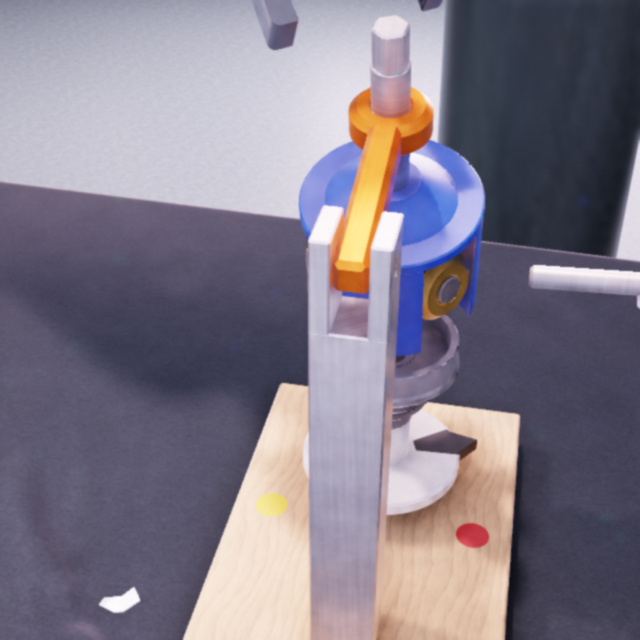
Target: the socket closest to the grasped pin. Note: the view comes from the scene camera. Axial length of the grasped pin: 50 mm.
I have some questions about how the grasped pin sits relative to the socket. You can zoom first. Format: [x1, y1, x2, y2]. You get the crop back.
[320, 160, 640, 480]
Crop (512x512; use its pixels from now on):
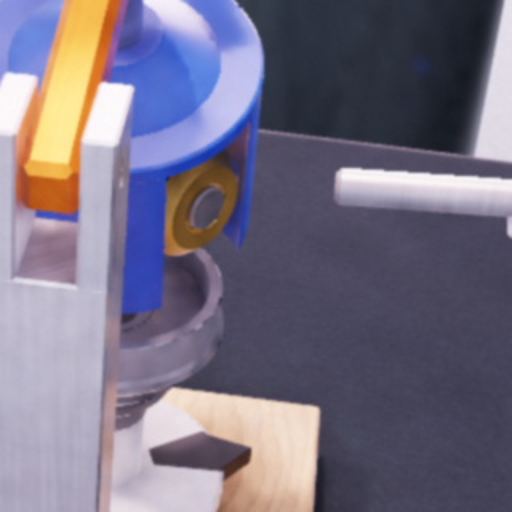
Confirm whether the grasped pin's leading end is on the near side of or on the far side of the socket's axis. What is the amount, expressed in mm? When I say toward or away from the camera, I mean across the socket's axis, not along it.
Can't tell exactly from this view: somewhere between 5.0 mm to the near side and 6.0 mm to the far side. I'd look again from closer, or from another side.
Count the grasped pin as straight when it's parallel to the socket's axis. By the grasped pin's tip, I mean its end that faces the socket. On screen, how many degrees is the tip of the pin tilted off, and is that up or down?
2.6°, down
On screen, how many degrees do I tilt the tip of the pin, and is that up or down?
2.6°, up
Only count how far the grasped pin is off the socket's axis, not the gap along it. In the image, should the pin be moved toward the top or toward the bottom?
Bottom
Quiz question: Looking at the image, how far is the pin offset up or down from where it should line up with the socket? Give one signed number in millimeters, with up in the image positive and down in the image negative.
+0.7 mm
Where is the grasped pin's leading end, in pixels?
(335,185)
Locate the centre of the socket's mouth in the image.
(122,165)
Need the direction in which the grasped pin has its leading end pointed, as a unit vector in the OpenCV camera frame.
[-0.98, -0.08, 0.20]
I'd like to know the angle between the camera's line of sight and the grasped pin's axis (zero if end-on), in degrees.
89.9
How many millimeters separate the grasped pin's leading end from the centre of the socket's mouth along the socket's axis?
35.1 mm
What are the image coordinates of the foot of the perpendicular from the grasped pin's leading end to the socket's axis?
(334,190)
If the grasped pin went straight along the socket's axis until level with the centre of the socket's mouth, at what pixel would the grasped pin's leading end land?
(123,161)
